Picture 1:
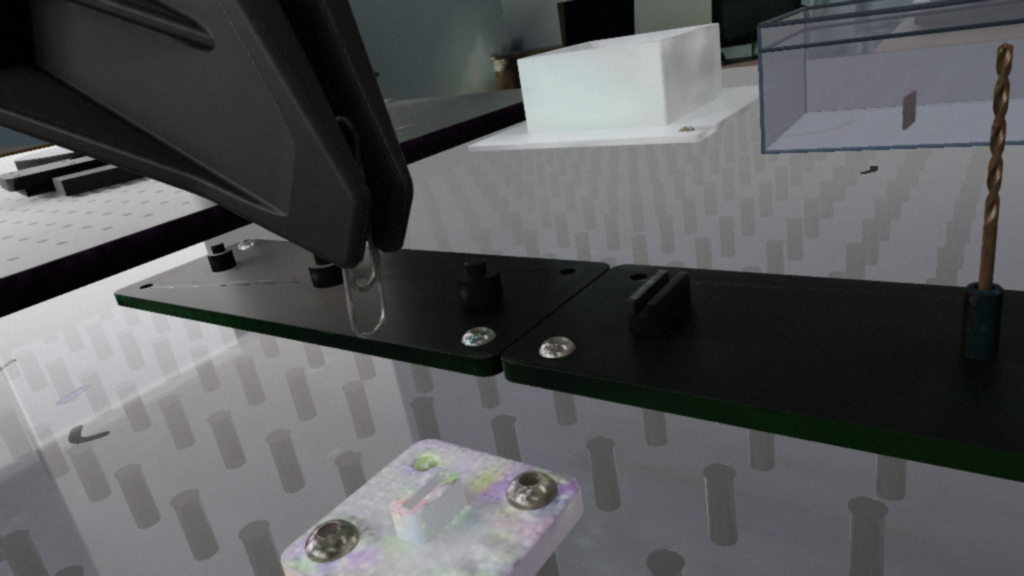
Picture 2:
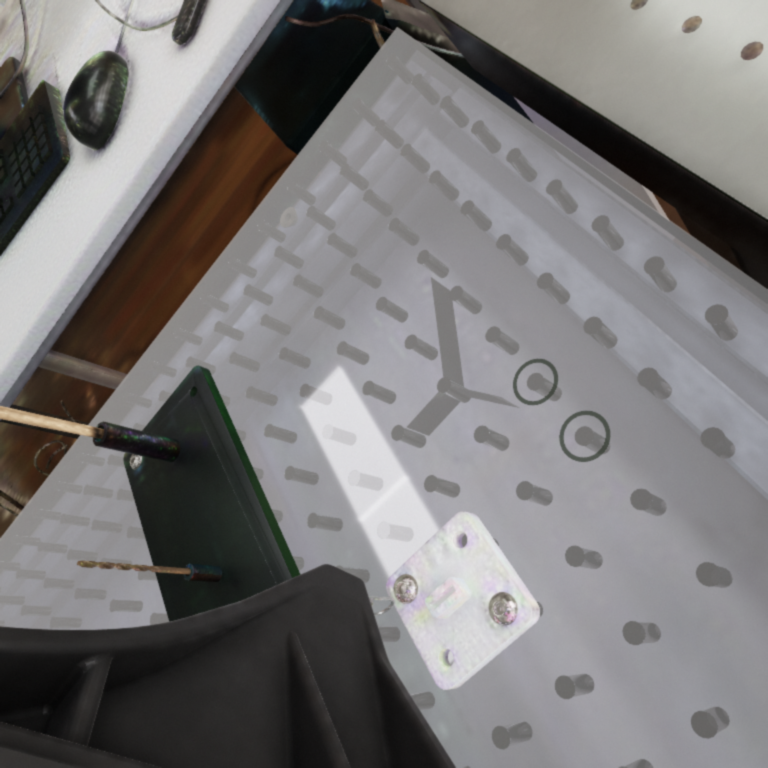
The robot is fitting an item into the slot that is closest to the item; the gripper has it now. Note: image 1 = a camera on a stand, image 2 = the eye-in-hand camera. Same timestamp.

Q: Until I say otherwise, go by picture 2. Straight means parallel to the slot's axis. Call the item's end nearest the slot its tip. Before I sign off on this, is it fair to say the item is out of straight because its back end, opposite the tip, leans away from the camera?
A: Yes

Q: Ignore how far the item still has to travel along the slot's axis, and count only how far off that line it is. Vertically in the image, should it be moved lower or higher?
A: Higher

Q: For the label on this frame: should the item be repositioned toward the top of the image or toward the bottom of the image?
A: Top

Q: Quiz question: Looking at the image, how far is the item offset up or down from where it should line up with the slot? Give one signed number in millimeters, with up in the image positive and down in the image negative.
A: -3.2 mm

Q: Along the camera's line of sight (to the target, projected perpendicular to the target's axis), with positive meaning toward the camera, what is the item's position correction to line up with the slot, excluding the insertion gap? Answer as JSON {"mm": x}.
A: {"mm": -2.2}

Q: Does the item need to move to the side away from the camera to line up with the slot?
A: Yes

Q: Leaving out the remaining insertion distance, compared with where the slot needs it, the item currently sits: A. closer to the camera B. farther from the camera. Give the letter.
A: A
